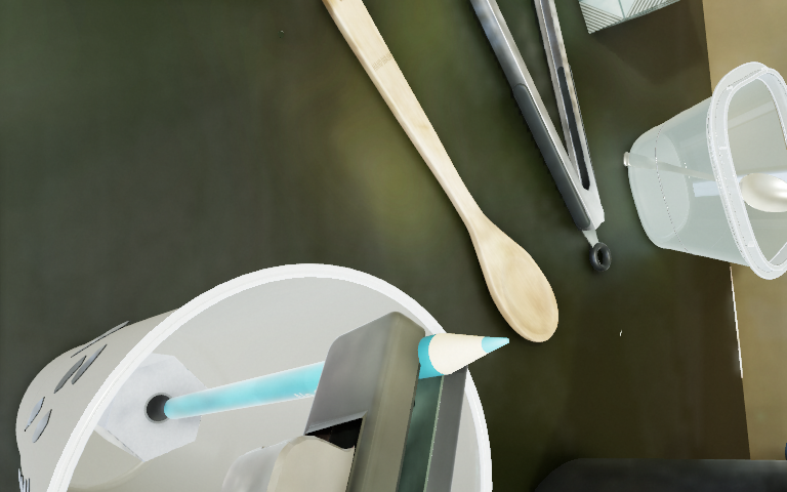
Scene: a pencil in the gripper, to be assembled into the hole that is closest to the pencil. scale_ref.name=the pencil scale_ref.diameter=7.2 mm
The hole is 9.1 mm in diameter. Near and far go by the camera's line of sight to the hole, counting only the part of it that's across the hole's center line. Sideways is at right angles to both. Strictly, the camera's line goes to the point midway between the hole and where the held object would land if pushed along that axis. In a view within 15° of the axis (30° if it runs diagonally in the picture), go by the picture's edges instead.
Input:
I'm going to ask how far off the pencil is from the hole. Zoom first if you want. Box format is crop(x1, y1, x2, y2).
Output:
crop(120, 340, 230, 450)
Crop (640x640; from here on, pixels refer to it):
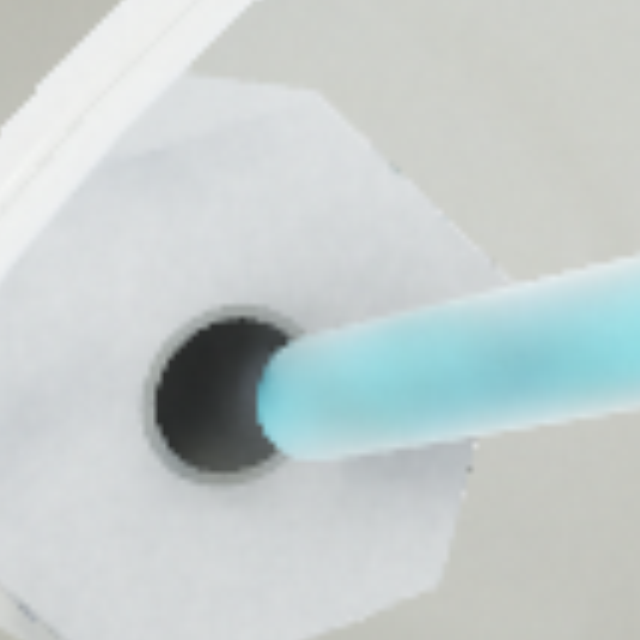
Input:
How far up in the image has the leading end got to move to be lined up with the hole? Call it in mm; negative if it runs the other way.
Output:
-1.2
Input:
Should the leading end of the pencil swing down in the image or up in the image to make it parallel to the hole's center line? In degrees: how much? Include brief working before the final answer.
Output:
Leading end at (312, 398)
30 mm back along its center line: (510, 358)
If it were straight, that would be at (507, 461)
The difference has a component of 99.2 px up in the image
At about 20.44 px/mm, that's 99.2 / 20.44 = 4.9 mm
Its tail end leans asin(4.9 / 30) = 9° that way, so its leading end points down in the image
Answer: up, 9°
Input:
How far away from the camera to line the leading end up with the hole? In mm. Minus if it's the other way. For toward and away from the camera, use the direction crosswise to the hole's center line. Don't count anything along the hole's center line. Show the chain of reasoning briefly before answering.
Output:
Leading end at (312, 398), hole at (232, 395)
Gap along the axis ≈ 9.0 mm
Pushed straight in, it lands at (263, 382)
Its miss has a component of 22.4 px away from the camera
Scale that way ≈ 16.22 px/mm
Offset = 22.4 / 16.22 = 1.4 mm
Answer: -1.4
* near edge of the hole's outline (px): (161, 371)
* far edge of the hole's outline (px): (302, 418)
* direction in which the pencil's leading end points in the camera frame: [-0.61, 0.27, 0.75]
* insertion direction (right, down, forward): [-0.62, 0.10, 0.78]
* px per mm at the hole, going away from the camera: 16.3
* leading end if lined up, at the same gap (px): (282, 412)
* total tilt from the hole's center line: 10°
